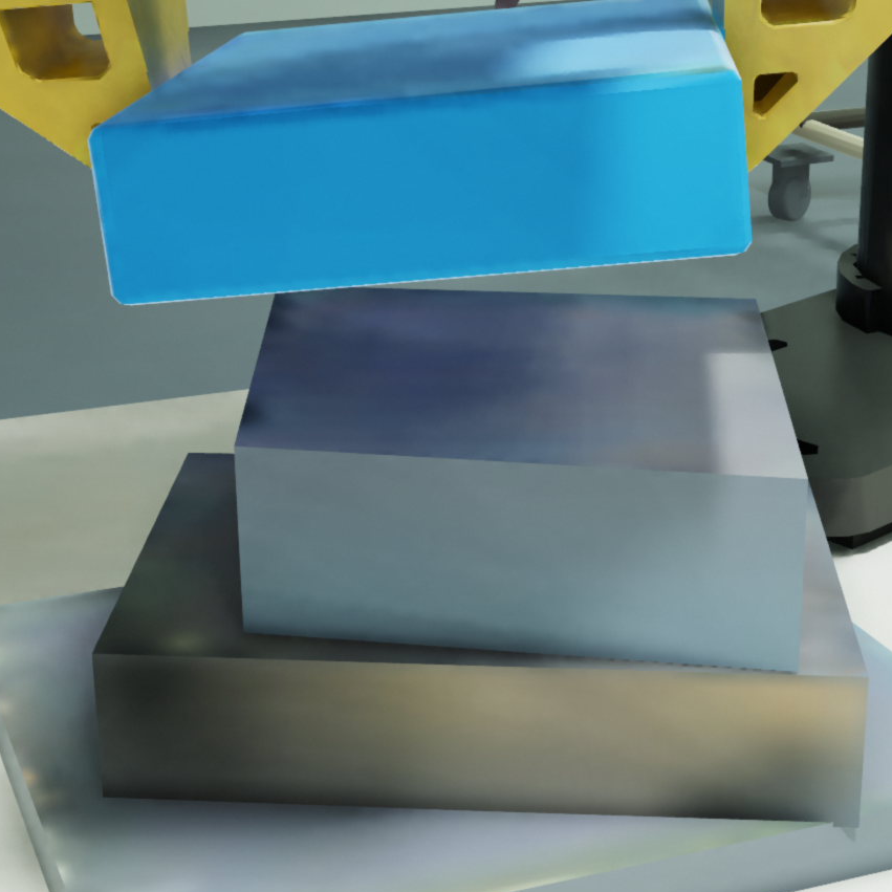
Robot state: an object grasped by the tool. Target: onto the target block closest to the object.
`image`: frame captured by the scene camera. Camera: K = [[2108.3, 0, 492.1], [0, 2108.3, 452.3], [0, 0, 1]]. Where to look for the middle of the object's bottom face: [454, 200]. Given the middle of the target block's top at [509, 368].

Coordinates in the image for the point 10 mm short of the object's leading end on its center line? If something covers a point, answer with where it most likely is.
[446, 119]
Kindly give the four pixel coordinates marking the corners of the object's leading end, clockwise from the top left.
[91, 313], [252, 162], [714, 119], [753, 257]
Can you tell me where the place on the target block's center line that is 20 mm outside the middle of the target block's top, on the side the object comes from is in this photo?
[508, 216]
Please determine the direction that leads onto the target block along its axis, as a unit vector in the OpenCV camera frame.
[0.01, 0.93, 0.36]
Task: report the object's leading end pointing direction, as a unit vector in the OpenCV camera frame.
[0.10, 0.95, 0.28]
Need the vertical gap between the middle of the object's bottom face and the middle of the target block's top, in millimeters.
22 mm
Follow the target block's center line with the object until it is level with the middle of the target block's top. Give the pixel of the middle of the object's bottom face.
[457, 369]
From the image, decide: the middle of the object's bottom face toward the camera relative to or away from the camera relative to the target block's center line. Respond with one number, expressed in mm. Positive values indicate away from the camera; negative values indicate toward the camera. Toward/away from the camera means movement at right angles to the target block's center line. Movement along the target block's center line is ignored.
0
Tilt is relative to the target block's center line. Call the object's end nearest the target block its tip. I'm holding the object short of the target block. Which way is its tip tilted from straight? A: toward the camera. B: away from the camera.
A
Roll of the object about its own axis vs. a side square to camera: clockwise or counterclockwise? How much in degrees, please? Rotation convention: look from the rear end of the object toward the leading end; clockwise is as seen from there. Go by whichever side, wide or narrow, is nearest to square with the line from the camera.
clockwise, 5.5 degrees
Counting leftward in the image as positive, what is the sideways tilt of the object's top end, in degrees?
5.3°
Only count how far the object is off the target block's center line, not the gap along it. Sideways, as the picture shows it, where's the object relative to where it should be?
Too far left
